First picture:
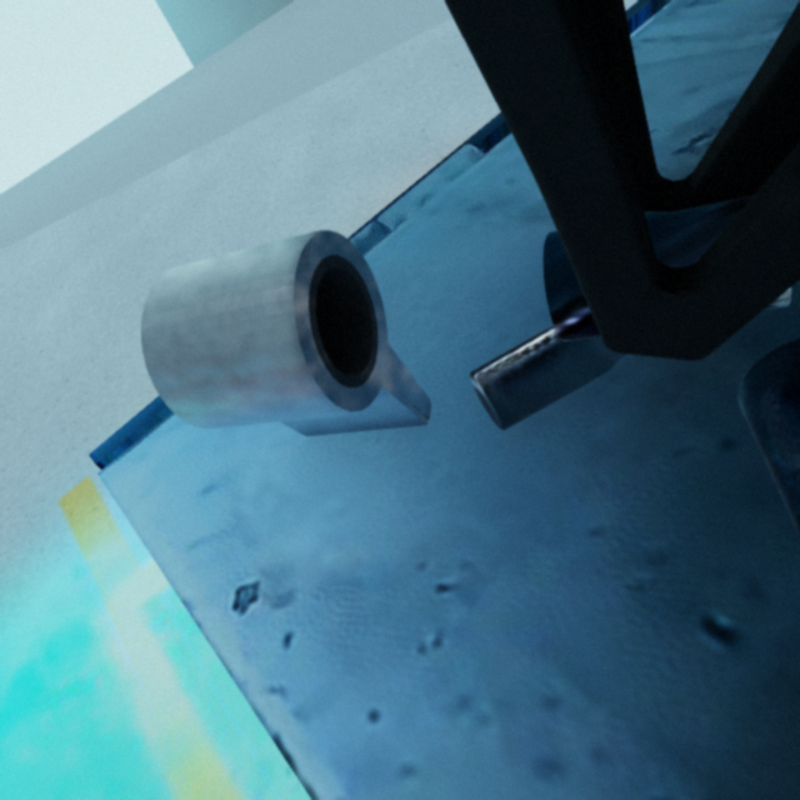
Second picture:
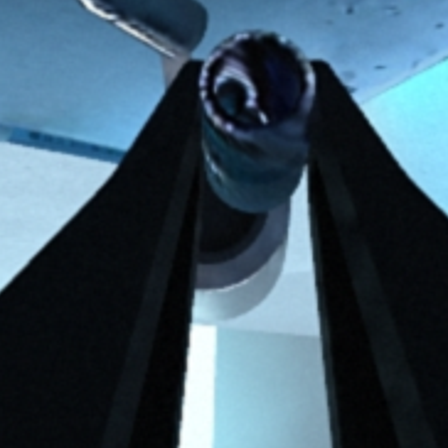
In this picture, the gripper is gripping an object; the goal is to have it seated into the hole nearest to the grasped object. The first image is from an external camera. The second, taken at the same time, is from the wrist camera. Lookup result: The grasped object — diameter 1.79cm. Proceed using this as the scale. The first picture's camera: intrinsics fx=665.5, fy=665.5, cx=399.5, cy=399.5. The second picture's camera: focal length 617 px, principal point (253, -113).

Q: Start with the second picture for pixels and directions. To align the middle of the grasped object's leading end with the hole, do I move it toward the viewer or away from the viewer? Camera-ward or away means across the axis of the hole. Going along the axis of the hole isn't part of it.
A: away
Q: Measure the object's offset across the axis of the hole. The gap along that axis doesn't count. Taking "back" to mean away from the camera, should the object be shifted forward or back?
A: back
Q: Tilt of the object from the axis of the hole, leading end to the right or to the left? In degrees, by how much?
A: left, 1°
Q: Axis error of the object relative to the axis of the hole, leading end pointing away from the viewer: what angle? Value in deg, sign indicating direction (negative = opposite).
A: 0
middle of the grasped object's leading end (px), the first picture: (557, 287)
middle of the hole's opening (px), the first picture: (346, 321)
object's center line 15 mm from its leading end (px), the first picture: (653, 270)
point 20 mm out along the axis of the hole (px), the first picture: (432, 306)
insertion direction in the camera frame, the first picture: [-0.89, 0.10, 0.44]
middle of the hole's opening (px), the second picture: (211, 198)
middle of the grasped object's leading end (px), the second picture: (254, 159)
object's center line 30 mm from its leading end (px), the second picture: (257, 87)
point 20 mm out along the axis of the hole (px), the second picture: (206, 170)
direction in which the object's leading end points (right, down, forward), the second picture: [-0.01, 0.68, 0.74]
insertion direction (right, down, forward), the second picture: [0.01, 0.68, 0.73]
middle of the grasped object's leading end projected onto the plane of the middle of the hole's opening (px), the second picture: (256, 230)
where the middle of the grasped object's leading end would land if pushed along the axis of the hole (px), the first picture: (314, 330)
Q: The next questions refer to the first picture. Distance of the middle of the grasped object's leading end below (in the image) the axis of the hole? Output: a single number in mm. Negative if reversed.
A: +0.6
